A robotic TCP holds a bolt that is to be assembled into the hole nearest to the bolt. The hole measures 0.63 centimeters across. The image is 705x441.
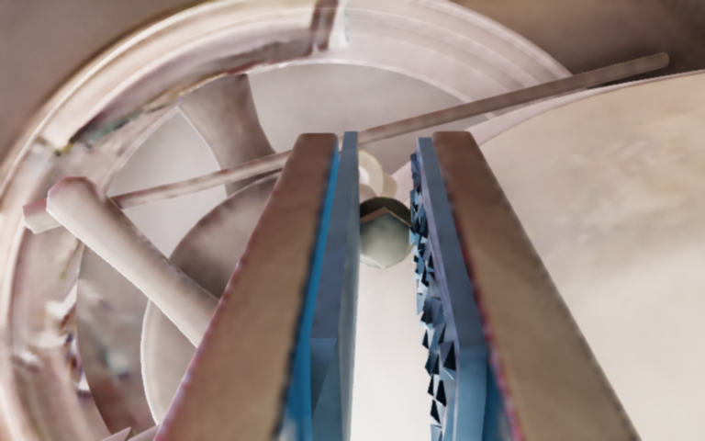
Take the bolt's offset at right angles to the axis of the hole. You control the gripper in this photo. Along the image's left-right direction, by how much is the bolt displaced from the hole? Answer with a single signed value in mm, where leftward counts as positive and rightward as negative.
-1.1 mm

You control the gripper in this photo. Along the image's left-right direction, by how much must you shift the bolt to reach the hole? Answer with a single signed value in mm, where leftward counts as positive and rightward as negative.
+1.1 mm
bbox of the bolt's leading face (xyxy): [347, 183, 374, 209]

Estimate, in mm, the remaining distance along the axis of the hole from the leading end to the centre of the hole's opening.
Can't tell exactly from nearly end-on: roughly 5 to 21 mm. A look from the side would settle it.
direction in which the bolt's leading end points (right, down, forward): [-0.08, -0.21, 0.97]

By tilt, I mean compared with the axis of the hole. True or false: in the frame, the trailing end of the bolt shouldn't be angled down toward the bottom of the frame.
True

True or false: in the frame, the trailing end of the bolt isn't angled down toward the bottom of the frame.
False
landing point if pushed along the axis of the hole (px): (358, 192)

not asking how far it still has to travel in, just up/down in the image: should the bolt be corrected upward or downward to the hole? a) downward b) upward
b

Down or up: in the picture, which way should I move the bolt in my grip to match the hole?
up

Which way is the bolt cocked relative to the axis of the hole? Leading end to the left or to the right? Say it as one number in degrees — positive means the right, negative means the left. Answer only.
-2

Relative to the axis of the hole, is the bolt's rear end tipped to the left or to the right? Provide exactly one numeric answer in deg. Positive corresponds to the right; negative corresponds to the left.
+2
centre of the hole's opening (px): (353, 180)
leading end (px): (361, 196)
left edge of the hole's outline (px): (339, 180)
